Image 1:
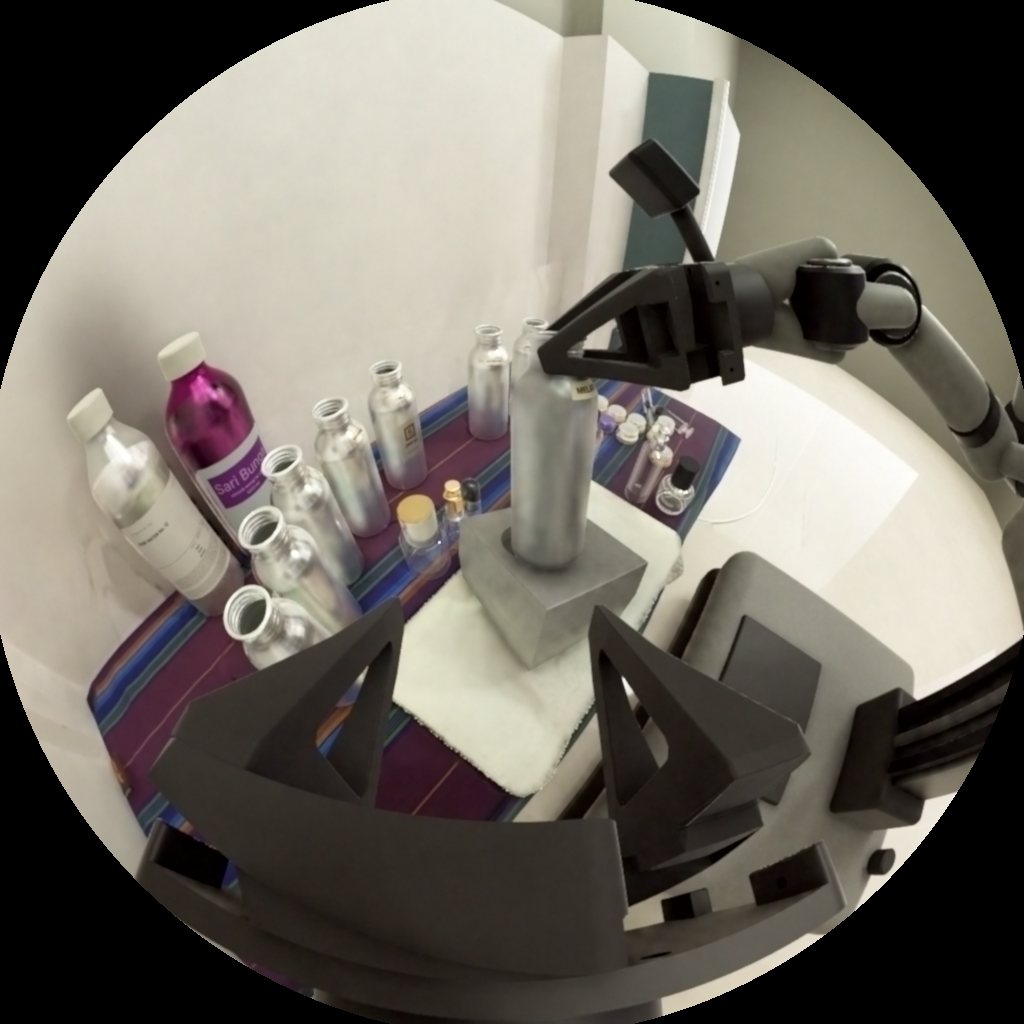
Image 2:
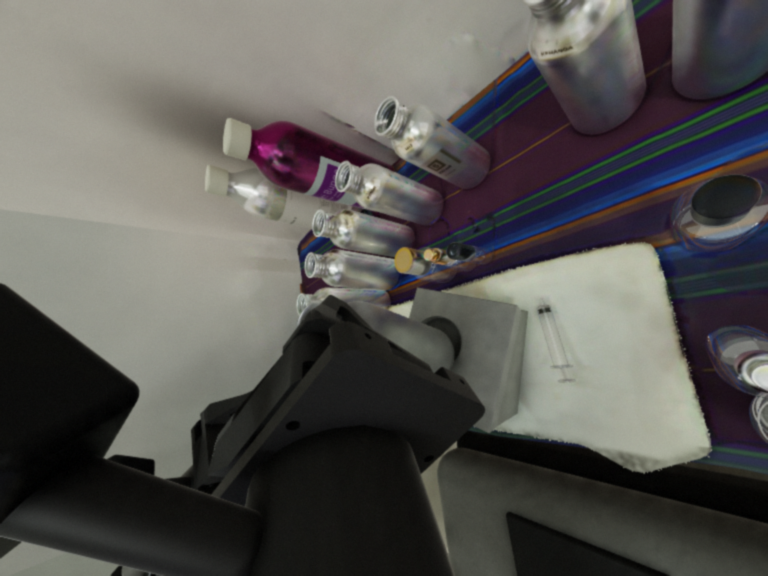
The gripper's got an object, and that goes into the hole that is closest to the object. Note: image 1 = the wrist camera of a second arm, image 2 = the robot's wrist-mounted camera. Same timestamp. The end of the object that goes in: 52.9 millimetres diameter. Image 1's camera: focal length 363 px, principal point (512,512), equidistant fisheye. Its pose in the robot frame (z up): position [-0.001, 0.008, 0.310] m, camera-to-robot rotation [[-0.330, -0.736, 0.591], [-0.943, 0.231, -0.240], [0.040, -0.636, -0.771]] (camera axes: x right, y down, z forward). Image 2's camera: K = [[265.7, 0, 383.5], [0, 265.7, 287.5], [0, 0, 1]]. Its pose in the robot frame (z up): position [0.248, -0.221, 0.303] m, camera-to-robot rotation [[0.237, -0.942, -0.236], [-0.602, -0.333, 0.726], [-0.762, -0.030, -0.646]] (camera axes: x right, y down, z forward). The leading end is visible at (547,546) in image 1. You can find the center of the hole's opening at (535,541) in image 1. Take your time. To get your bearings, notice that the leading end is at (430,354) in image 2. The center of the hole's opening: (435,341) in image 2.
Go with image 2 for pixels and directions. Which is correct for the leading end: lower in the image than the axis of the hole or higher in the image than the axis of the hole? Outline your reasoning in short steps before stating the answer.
Leading end at (430,354), hole at (435,341)
Gap along the axis ≈ 4.3 mm
Pushed straight in, it lands at (432,354)
Its miss has a component of 13.3 px down in the image
Scale that way ≈ 0.98 px/mm
Offset = 13.3 / 0.98 = 13.6 mm
Final answer: lower
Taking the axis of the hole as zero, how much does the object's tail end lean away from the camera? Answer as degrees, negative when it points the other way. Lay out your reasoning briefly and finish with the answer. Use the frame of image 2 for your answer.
If it were straight, the object would be seen about 23° from end-on
It's seen about 29° from end-on
Its tail end leans 29 - 23 = 6° farther from the camera, so its leading end points closer to the camera
Final answer: 6
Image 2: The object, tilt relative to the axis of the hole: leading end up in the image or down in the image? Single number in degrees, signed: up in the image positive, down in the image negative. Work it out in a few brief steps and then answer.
Leading end at (430,354)
50 mm back along its center line: (403,348)
If it were straight, that would be at (408,351)
The difference has a component of 1.9 px up in the image
At about 1.16 px/mm, that's 1.9 / 1.16 = 1.6 mm
Its tail end leans asin(1.6 / 50) = 2° that way, so its leading end points down in the image
Final answer: -2
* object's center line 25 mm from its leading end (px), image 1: (548,518)
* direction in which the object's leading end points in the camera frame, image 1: [0.00, 0.84, 0.55]
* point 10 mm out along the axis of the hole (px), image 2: (432,340)
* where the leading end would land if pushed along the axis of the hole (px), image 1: (546,551)
